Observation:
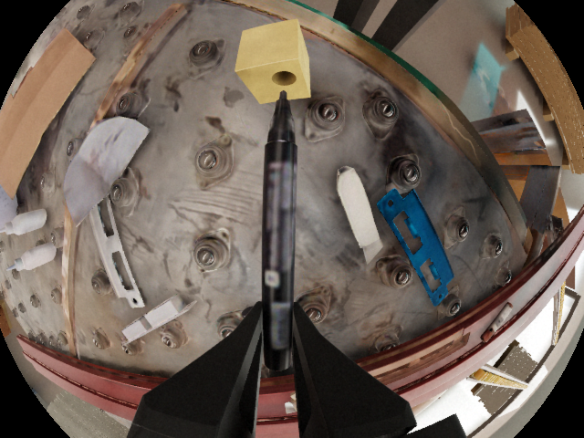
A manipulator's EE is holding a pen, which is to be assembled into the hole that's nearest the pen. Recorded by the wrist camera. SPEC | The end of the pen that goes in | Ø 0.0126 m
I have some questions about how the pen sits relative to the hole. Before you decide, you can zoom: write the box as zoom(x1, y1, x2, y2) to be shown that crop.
zoom(200, 0, 370, 170)
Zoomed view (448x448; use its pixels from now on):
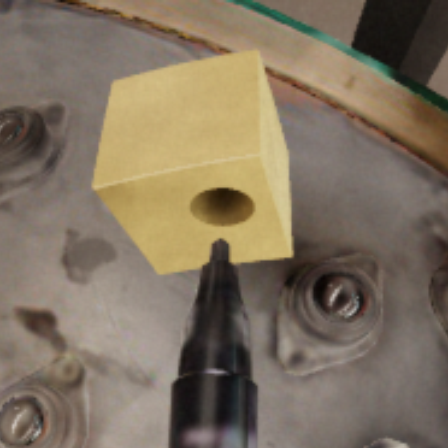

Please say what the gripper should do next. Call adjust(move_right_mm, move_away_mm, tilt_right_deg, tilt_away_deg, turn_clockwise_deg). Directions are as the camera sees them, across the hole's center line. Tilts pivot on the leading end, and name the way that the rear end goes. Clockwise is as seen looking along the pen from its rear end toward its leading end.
adjust(0.1, 7.3, 1, -3, 0)
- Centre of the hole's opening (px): (222, 207)
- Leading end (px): (220, 240)
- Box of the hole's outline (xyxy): [189, 187, 254, 226]
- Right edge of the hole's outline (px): (255, 208)
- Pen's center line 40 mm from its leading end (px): (212, 439)
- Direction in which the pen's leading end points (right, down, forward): [0.02, -1.00, -0.02]
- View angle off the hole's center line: 51°
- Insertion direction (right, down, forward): [0.00, -1.00, 0.03]
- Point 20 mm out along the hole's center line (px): (220, 284)
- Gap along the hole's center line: 14.2 mm
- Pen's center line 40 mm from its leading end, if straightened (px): (216, 437)
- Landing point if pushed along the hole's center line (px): (222, 186)
